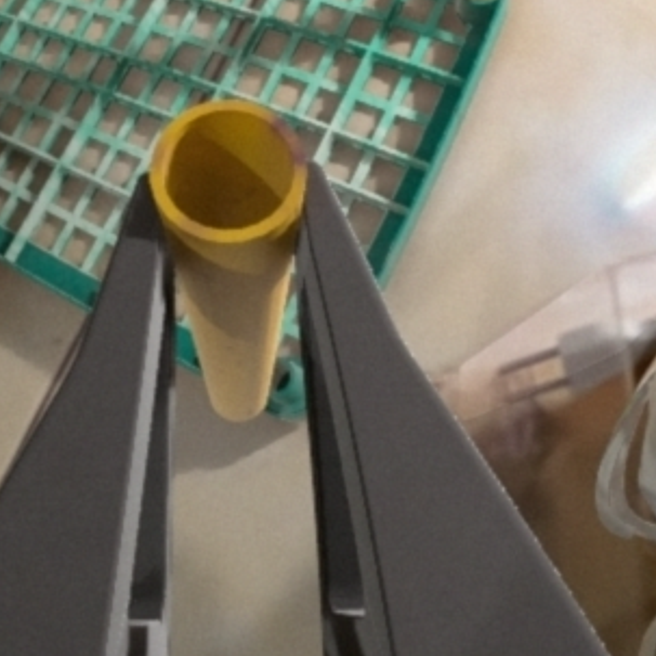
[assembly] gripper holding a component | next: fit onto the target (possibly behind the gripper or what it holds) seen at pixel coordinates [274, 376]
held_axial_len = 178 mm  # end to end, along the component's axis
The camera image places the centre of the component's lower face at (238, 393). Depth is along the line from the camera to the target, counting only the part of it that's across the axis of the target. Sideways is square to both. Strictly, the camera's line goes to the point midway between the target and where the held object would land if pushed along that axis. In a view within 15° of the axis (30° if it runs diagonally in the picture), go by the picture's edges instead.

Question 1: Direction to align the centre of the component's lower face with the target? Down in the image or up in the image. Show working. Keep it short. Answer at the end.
Leading end at (238, 393), target at (274, 376)
Gap along the axis ≈ 26.8 mm
Pushed straight on, it lands at (258, 401)
Its miss has a component of 30.0 px down in the image
Scale that way ≈ 2.71 px/mm
Offset = 30.0 / 2.71 = 11.1 mm
Answer: Up

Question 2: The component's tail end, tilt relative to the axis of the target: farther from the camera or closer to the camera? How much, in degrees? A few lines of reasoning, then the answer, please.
Leading end at (238, 393)
50 mm back along its center line: (237, 365)
If it were straight, that would be at (189, 371)
The difference has a component of 37.1 px closer to the camera
At about 3.37 px/mm, that's 37.1 / 3.37 = 11.0 mm
Its tail end leans asin(11.0 / 50) = 13° that way, so its leading end points farther from the camera
Answer: 13° closer

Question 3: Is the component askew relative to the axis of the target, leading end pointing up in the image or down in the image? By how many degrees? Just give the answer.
9° down

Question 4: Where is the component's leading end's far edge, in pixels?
(213, 379)

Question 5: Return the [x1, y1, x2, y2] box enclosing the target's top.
[254, 356, 295, 397]
